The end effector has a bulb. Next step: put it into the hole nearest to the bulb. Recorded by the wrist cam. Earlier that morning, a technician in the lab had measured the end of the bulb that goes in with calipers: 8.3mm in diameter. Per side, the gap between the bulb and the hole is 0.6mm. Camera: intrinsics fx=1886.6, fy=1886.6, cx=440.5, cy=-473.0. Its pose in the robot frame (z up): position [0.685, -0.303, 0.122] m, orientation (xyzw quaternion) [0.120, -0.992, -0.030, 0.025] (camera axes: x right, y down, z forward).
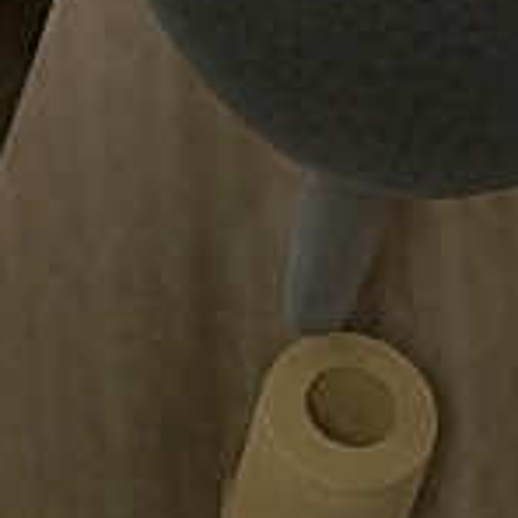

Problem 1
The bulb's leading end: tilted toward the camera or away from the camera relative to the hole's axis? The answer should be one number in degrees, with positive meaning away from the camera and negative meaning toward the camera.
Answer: 16

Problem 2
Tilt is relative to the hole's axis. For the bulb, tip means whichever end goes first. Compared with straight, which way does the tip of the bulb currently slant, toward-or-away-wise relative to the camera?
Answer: Away from the camera

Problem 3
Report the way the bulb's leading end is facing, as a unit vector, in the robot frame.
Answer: [-0.04, 0.78, -0.62]

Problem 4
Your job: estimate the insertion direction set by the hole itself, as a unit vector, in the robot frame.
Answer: [0.00, 0.92, -0.38]

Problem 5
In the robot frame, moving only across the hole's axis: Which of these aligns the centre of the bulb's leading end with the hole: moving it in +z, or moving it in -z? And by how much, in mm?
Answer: +z, 0.5 mm

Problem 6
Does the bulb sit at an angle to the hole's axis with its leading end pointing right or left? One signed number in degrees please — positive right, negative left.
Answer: 0
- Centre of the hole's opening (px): [351, 405]
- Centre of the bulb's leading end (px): [315, 308]
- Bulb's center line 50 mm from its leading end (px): [392, 30]
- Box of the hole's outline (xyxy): [305, 365, 396, 447]
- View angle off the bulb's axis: 26°
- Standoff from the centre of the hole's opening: 11.7 mm
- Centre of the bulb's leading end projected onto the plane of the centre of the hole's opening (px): [291, 388]
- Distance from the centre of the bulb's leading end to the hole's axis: 6.3 mm
